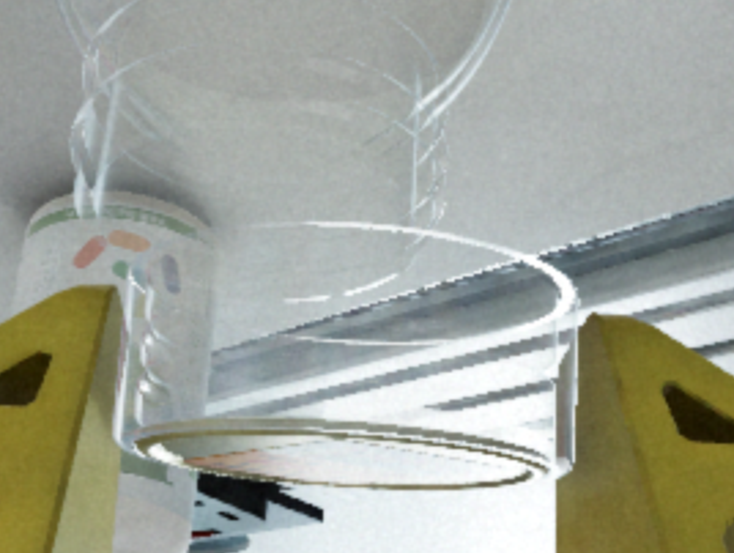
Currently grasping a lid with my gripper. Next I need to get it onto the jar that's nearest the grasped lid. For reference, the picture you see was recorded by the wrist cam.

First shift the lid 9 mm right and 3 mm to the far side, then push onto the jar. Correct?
Not yet. That move goes the wrong way. Swing the lid's tail end 11° to the near side, pivoting on its leading end. Move the lid 9 mm left and 3 mm to the far side. Then slide it straight on.
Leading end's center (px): (350, 293)
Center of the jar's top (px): (253, 224)
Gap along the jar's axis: 8 mm
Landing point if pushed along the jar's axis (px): (355, 215)
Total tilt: 11°
